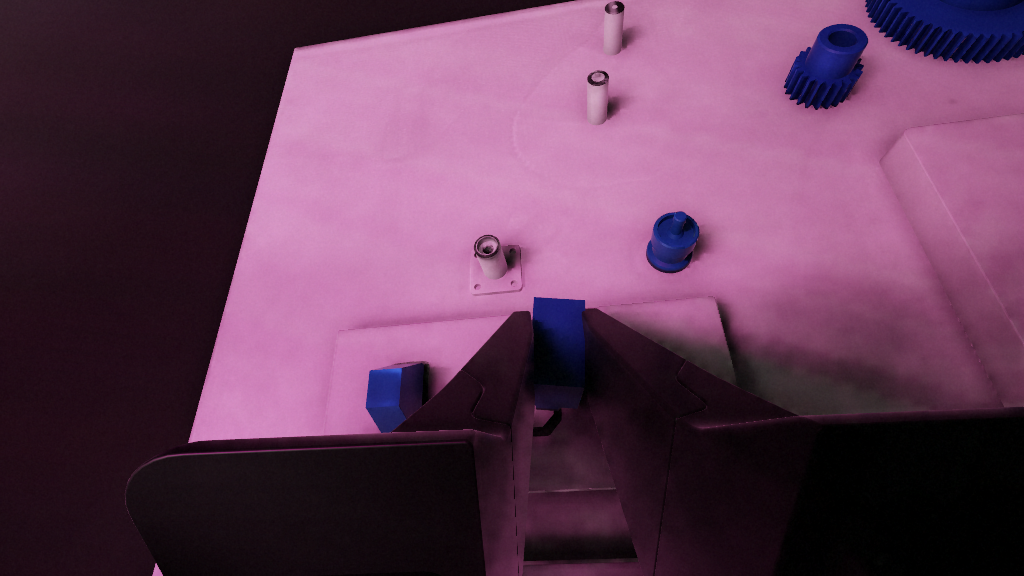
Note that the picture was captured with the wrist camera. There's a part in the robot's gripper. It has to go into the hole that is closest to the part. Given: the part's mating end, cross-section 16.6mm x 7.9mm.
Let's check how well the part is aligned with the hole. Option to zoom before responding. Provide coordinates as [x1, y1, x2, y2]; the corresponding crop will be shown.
[460, 330, 630, 500]
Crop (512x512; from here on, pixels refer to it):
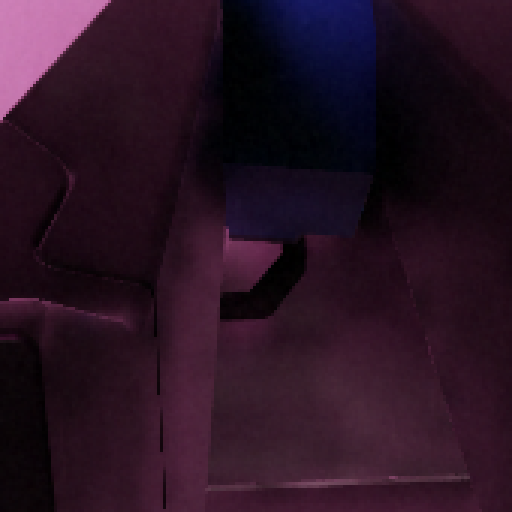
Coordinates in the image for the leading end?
[276, 151]
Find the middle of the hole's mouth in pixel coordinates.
[225, 191]
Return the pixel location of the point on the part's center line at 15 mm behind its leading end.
[286, 88]
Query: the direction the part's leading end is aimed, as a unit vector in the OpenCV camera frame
[0.02, 0.51, 0.86]
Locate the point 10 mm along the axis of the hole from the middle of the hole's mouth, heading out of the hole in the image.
[213, 164]
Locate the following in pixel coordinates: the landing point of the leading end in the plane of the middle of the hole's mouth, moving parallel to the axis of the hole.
[279, 161]
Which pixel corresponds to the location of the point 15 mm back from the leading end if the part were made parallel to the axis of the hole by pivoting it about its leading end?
[263, 103]
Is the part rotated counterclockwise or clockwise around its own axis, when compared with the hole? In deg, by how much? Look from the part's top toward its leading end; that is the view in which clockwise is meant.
6° clockwise
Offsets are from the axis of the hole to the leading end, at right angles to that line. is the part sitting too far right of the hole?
yes
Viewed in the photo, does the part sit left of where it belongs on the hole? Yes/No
No
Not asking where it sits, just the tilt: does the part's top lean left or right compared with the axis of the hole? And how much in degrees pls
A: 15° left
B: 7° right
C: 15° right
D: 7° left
B
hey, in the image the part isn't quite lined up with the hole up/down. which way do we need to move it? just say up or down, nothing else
down
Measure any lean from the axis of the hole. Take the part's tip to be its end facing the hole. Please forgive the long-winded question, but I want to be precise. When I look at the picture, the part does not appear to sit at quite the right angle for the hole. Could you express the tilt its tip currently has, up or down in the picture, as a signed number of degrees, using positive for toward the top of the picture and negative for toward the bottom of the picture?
-5°
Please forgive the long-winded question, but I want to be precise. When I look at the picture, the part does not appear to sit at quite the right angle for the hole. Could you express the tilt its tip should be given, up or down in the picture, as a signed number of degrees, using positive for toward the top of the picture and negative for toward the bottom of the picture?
+5°
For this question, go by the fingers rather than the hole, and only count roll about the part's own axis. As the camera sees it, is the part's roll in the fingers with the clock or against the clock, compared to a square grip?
with the clock
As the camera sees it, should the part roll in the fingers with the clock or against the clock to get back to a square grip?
against the clock
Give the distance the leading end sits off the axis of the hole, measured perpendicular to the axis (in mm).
5.7
